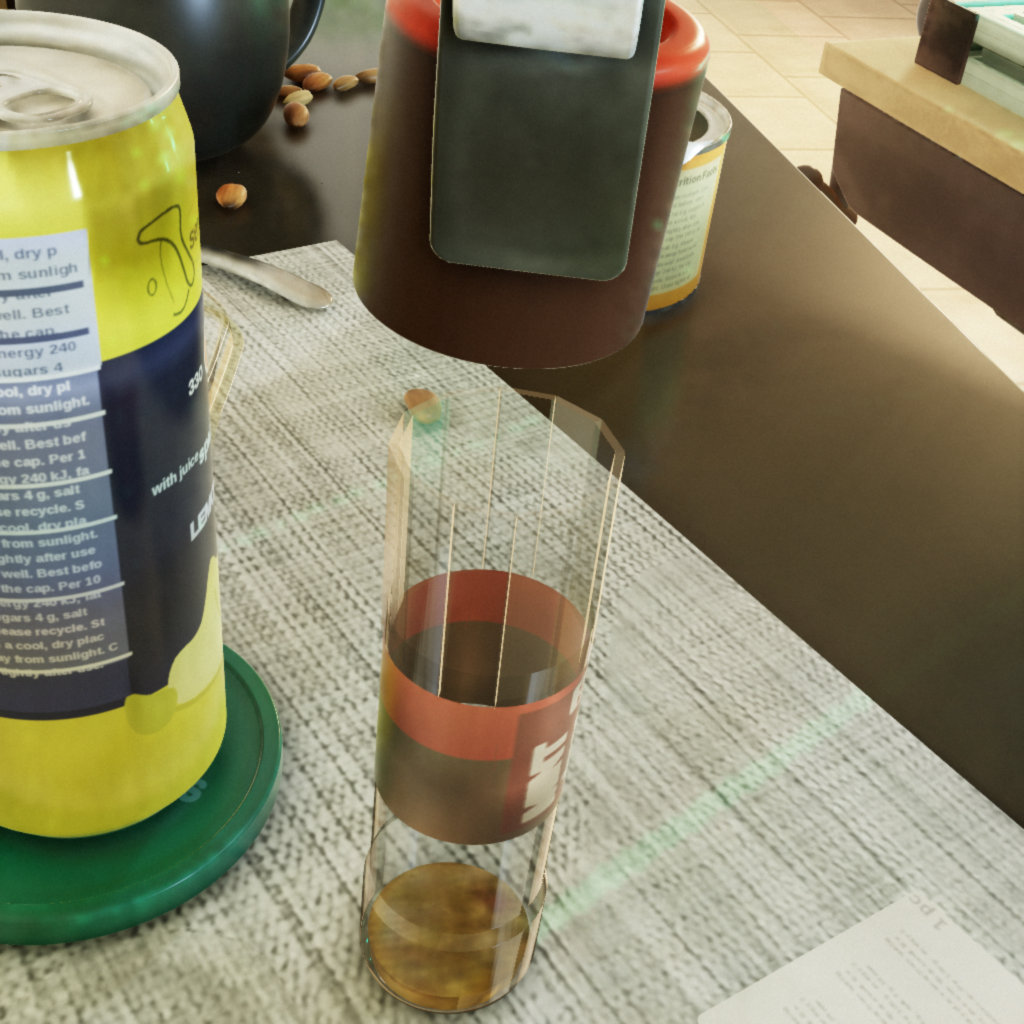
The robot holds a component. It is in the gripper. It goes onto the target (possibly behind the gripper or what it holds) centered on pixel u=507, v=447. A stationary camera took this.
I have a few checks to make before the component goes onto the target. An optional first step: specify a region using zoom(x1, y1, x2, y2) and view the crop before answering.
zoom(90, 70, 630, 610)
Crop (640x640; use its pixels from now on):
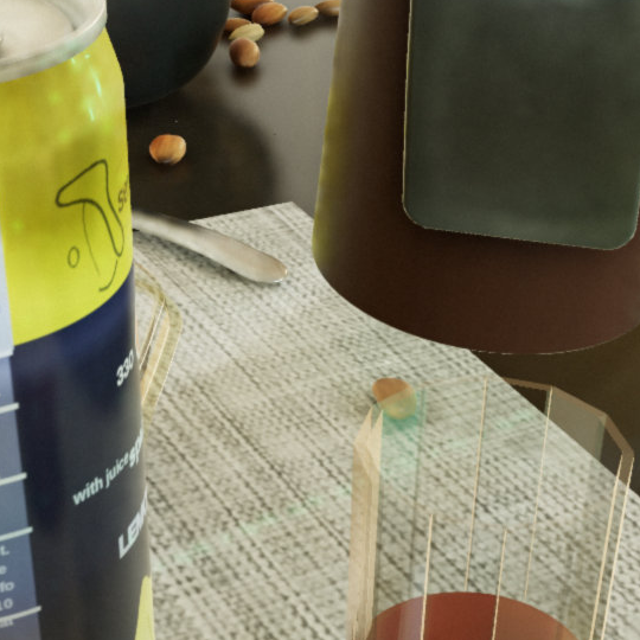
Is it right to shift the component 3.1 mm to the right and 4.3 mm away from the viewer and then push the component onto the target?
Not yet. That move goes the wrong way. Swing the component's top 3° to the left, pivoting on its leading end. Shift the component 3.1 mm to the right and 4.3 mm toward the viewer. Then push it straight on.
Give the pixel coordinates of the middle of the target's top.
(494, 447)
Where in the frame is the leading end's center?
(485, 263)
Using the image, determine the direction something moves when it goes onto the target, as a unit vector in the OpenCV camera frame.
[-0.09, 0.80, 0.59]
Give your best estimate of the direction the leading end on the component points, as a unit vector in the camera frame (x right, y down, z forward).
[-0.15, 0.78, 0.61]
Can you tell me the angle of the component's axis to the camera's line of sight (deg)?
62
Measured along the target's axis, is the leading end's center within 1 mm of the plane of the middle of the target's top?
No
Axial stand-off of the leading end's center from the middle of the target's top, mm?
21.7 mm
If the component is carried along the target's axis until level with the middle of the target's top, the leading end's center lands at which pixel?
(470, 425)
